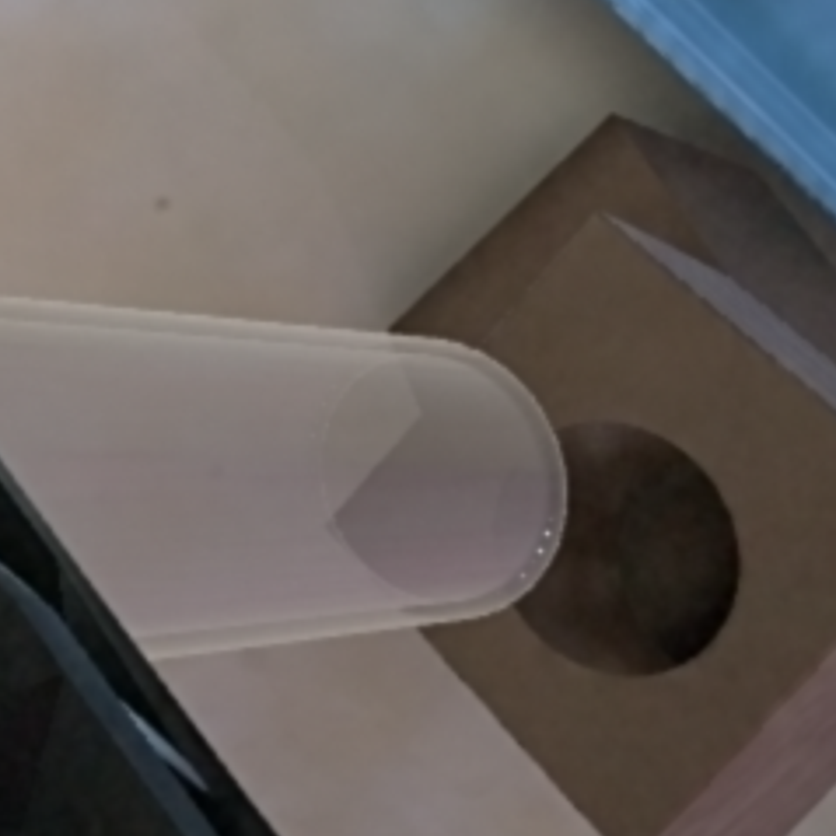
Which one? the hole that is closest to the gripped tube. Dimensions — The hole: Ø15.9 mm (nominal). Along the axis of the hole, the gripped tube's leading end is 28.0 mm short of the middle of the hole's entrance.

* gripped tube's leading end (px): [432, 475]
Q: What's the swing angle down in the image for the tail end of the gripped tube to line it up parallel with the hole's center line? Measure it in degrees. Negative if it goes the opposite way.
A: -5
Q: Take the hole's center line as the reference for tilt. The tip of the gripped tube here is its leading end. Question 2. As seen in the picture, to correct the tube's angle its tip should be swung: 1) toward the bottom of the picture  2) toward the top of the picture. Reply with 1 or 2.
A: 1
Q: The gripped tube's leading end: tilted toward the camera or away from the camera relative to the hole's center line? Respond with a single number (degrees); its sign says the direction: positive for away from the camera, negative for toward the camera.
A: +1
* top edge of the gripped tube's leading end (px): [442, 339]
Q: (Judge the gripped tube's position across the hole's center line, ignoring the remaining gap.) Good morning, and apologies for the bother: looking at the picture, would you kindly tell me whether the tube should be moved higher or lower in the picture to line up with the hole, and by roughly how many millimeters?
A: Lower, by 2 mm
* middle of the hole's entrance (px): [611, 545]
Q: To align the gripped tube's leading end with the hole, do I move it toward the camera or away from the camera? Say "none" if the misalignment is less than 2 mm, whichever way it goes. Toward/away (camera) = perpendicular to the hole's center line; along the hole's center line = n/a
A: none
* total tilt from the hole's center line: 6°
